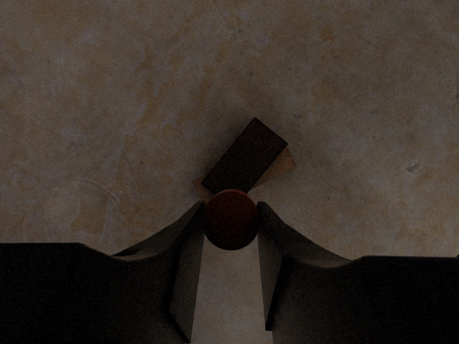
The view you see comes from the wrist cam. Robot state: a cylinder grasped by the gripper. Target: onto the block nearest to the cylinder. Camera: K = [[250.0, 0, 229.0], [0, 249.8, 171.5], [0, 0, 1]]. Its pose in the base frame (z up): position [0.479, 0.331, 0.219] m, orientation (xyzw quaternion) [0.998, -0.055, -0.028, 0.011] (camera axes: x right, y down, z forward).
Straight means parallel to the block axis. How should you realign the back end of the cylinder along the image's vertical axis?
Tilt it down

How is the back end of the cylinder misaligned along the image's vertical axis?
Tilted up

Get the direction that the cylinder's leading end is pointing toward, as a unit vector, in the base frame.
[-0.03, -0.04, -1.00]

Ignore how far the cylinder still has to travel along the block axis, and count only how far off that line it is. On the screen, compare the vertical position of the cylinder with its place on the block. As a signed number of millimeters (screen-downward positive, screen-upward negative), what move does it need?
-30.4 mm

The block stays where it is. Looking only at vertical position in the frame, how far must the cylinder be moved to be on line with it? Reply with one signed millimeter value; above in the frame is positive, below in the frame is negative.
+30.4 mm

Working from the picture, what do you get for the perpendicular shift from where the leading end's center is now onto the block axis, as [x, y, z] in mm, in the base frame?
[10.7, 29.4, 0.0]

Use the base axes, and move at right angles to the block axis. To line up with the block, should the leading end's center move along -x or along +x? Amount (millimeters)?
10.7 mm +x

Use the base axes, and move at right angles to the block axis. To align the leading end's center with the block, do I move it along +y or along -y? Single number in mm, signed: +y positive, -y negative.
+29.4

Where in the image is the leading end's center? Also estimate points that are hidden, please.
[231, 212]

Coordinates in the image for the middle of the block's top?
[243, 163]

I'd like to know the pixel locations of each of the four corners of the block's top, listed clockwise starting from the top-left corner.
[254, 116], [289, 143], [232, 211], [199, 183]

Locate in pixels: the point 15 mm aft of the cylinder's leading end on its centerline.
[231, 216]

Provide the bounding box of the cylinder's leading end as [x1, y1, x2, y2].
[208, 188, 255, 236]

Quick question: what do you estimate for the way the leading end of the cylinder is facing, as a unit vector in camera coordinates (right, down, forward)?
[0.03, 0.01, 1.00]

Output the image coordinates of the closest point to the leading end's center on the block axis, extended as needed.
[243, 163]

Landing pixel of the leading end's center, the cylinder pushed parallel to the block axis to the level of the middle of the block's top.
[233, 207]
